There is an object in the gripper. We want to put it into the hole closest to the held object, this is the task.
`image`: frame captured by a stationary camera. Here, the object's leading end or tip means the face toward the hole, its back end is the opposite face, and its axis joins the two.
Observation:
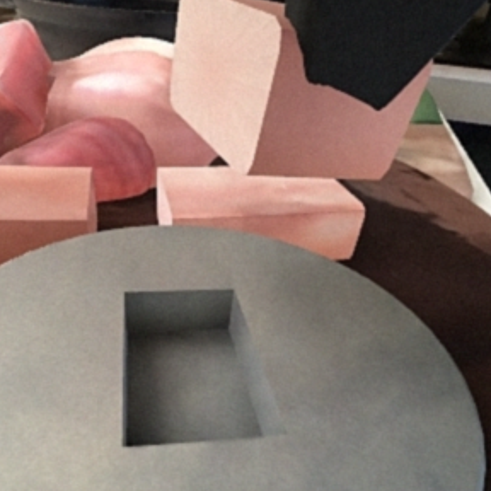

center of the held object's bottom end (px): (262, 141)
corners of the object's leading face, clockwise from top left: (164, 103), (271, 114), (378, 186), (246, 182)
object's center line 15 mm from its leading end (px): (286, 42)
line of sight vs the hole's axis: 47°
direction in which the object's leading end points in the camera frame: [-0.17, 0.74, 0.65]
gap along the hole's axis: 30 mm
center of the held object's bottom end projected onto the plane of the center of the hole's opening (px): (241, 279)
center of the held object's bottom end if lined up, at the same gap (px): (201, 196)
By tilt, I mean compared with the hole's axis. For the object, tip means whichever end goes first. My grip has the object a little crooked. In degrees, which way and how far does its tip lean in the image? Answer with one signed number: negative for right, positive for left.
6°
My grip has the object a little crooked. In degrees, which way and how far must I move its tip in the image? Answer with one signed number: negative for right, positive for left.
-6°
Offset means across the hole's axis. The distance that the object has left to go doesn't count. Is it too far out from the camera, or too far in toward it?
Too far out from the camera, 26 mm.
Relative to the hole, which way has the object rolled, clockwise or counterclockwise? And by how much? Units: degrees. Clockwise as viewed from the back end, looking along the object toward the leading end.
counterclockwise, 13°
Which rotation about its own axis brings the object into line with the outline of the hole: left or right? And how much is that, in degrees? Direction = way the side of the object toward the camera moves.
left, 13°
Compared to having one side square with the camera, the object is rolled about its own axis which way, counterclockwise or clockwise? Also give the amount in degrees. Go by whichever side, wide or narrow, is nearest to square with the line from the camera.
counterclockwise, 31°
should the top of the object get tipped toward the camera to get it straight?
yes
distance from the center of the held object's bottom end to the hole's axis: 28 mm
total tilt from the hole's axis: 7°
